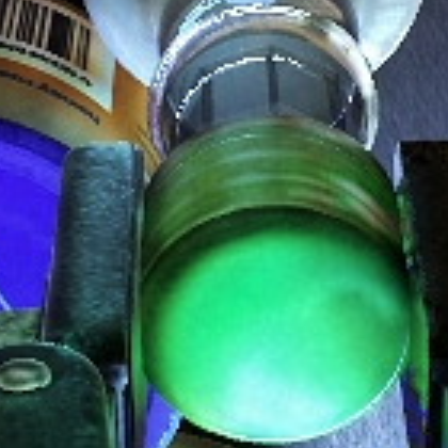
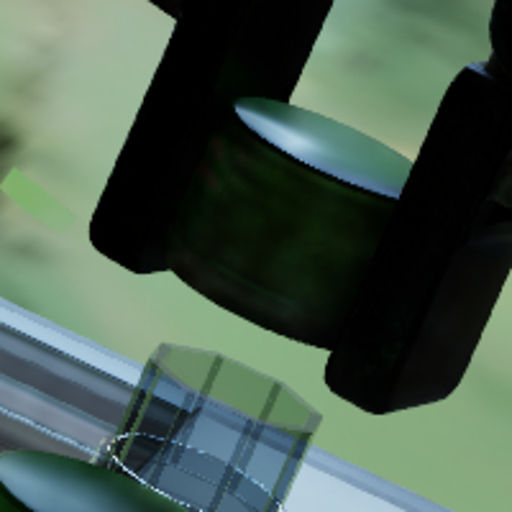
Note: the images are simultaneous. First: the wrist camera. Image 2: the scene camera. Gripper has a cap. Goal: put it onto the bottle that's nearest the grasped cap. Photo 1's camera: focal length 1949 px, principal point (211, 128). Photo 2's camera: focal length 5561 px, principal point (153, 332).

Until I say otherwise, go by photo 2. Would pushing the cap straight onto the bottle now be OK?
No. Move the cap 2.0 mm away from the viewer. Then push it straight on.
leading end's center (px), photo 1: (269, 229)
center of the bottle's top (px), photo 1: (268, 192)
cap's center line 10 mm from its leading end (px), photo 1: (271, 284)
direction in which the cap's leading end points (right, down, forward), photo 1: [0.00, -0.46, 0.89]
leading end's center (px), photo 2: (270, 297)
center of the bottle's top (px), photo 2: (236, 387)
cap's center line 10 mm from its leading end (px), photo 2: (308, 214)
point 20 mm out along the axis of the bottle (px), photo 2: (309, 220)
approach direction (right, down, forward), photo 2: [-0.38, 0.88, 0.27]
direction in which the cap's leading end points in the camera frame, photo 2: [-0.39, 0.88, 0.27]
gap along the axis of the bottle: 11.1 mm
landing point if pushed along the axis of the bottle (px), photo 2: (229, 389)
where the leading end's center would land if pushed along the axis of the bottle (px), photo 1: (265, 175)
